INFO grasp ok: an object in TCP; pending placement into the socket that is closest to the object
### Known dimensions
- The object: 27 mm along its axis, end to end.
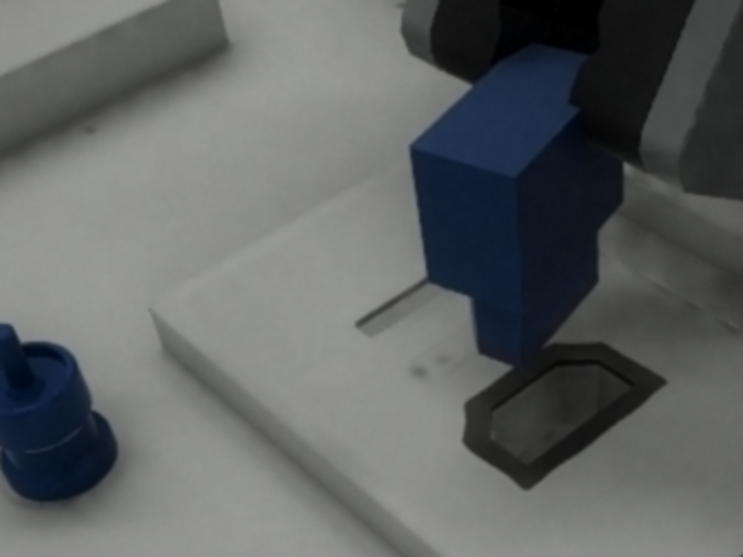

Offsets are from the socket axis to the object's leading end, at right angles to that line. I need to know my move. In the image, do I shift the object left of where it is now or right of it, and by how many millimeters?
Right of it, 2.1 mm
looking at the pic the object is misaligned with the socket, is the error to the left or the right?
to the left
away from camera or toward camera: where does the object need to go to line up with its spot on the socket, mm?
toward camera, 3.5 mm
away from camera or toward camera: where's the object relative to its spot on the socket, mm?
away from camera, 3.5 mm
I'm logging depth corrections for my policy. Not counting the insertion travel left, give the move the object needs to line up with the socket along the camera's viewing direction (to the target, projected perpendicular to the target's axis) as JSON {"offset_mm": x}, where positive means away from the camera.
{"offset_mm": -3.5}
